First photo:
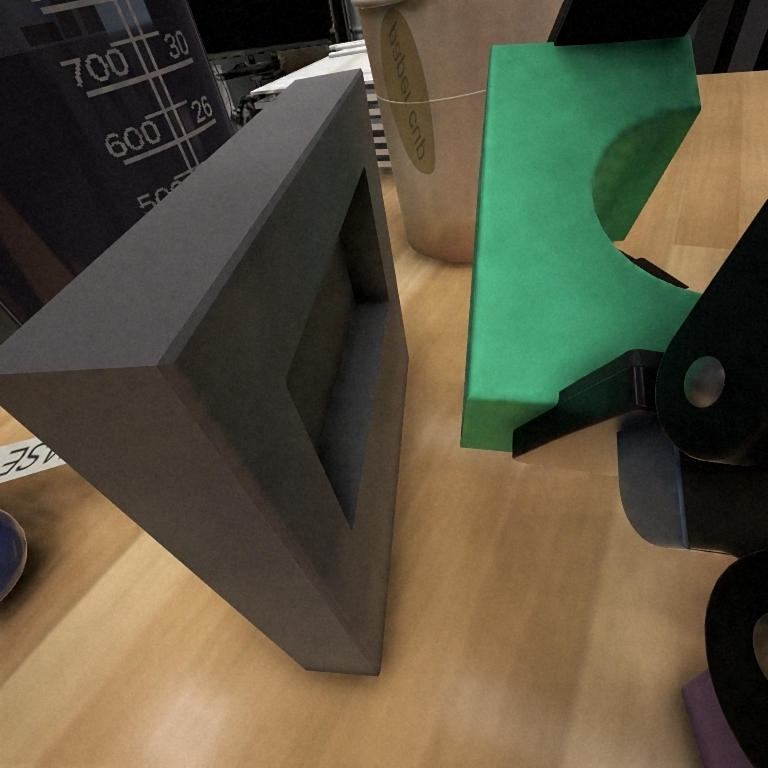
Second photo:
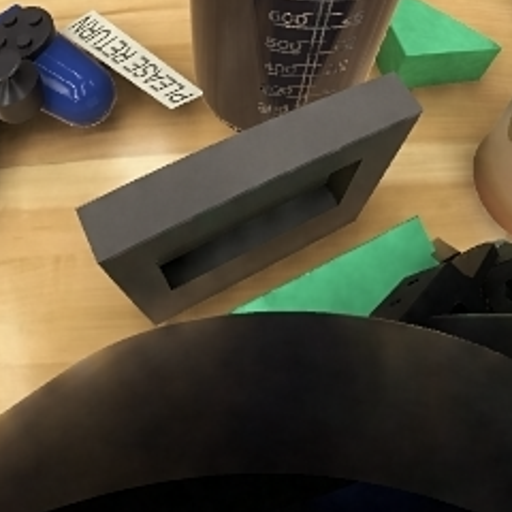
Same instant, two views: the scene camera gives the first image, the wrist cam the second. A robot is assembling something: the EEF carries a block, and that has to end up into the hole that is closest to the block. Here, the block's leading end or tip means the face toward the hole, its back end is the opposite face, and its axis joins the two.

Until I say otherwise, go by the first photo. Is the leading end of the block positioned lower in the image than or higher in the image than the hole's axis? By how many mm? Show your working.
Leading end at (474, 257), hole at (359, 323)
Gap along the axis ≈ 25.7 mm
Pushed straight in, it lands at (354, 268)
Its miss has a component of 55.7 px toward the top of the picture
Scale that way ≈ 4.61 px/mm
Offset = 55.7 / 4.61 = 12.1 mm
So: higher, 12.1 mm
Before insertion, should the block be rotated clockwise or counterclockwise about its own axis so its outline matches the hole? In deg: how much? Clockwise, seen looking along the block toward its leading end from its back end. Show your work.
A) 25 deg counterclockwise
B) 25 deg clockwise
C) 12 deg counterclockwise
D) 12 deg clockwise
Across its leading end, its midline runs from (462, 428) to (483, 125)
Matched to the hole, that would run from (467, 381) to (477, 187)
So it's rolled about 25° counterclockwise
So: B
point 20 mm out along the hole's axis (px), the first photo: (449, 317)
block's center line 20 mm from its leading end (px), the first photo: (575, 259)
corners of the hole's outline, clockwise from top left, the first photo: (364, 164), (389, 300), (352, 532), (284, 381)
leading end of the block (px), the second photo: (318, 271)
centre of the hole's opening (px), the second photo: (261, 227)
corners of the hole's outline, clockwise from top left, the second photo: (155, 259), (363, 157), (339, 204), (171, 290)
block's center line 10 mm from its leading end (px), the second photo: (331, 298)
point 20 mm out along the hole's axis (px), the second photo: (289, 274)
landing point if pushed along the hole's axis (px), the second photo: (280, 208)
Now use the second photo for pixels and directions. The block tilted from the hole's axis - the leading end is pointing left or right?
right
